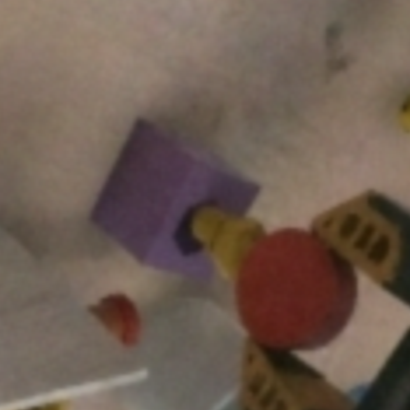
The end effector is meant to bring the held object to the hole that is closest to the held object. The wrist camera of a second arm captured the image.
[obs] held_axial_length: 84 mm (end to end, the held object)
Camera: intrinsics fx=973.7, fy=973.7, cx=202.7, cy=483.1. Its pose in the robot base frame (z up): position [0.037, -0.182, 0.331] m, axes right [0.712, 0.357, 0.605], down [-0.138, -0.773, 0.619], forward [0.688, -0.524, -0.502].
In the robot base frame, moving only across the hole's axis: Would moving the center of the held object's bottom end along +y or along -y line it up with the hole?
-y

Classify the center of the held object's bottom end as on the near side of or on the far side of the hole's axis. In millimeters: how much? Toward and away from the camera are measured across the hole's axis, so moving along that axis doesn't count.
Unclear from this view: somewhere between 7 mm to the near side and 4 mm to the far side. I'd look again from closer, or from another side.

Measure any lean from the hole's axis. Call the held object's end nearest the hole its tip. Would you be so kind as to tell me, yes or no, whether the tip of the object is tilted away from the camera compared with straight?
No

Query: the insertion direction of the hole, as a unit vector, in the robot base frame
[0.00, 0.00, -1.00]

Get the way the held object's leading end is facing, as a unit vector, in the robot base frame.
[-0.05, 0.00, -1.00]
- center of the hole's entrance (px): (199, 227)
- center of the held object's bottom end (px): (203, 220)
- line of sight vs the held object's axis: 52°
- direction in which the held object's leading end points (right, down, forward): [-0.64, -0.61, 0.47]
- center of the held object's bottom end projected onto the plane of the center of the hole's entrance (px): (200, 218)
